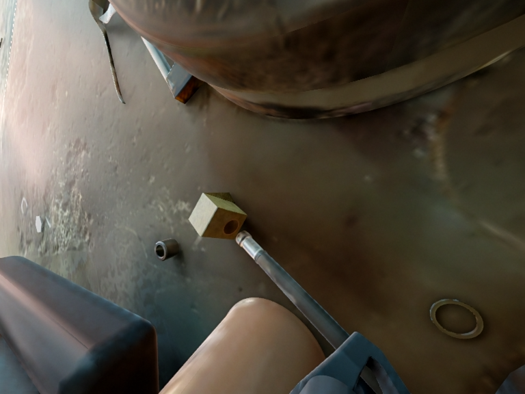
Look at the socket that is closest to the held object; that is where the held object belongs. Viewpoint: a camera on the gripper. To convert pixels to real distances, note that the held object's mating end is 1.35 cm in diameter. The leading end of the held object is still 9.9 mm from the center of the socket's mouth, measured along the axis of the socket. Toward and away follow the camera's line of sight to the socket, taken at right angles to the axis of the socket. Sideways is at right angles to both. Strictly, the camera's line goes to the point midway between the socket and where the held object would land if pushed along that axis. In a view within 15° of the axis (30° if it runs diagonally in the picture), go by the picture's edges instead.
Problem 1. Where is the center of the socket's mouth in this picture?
[231, 227]
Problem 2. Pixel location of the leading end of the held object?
[240, 235]
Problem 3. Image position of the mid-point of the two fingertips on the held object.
[360, 350]
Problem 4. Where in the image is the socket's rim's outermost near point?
[227, 223]
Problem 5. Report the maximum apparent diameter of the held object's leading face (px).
14
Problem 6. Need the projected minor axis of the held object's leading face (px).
8
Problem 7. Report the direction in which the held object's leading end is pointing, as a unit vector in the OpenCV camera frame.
[-0.64, -0.44, 0.63]
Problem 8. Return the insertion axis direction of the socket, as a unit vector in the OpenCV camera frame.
[-0.64, -0.43, 0.63]
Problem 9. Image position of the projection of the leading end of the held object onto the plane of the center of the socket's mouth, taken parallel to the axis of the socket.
[235, 230]
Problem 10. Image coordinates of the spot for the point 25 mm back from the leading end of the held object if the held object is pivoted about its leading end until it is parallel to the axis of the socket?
[257, 252]
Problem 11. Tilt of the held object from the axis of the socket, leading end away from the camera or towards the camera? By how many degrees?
1° towards
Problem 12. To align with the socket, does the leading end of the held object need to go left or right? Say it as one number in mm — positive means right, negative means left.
-1
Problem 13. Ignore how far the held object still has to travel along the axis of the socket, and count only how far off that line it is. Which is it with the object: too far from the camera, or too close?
Too far from the camera, 7 mm.
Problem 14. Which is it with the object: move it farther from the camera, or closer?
Move it closer to the camera, 7 mm.
